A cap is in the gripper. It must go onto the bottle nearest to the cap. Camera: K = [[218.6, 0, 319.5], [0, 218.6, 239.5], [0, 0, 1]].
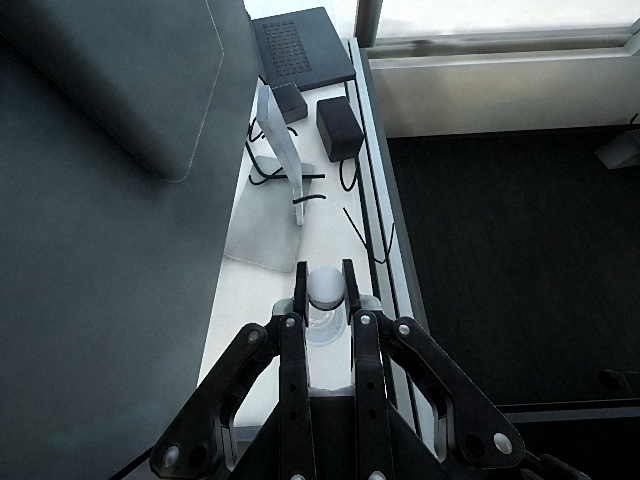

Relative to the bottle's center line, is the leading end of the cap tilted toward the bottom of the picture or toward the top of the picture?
down
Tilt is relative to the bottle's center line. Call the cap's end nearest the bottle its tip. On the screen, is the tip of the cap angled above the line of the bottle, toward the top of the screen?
No
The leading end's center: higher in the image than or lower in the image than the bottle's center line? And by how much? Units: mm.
higher, 9.4 mm
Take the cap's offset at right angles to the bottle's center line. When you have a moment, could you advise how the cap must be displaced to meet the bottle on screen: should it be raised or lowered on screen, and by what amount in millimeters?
Lowered, 9.4 mm
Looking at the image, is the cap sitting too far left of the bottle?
No
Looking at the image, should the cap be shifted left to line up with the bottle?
Yes
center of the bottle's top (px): [316, 308]
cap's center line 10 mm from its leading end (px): [325, 286]
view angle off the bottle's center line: 5°
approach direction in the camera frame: [0.00, 0.38, 0.93]
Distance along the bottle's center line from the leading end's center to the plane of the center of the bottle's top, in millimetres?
Hard to tell from nearly end-on: probably 17 to 36 mm. A look from the side would help.
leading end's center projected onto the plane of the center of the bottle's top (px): [325, 296]
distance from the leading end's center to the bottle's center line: 11.6 mm
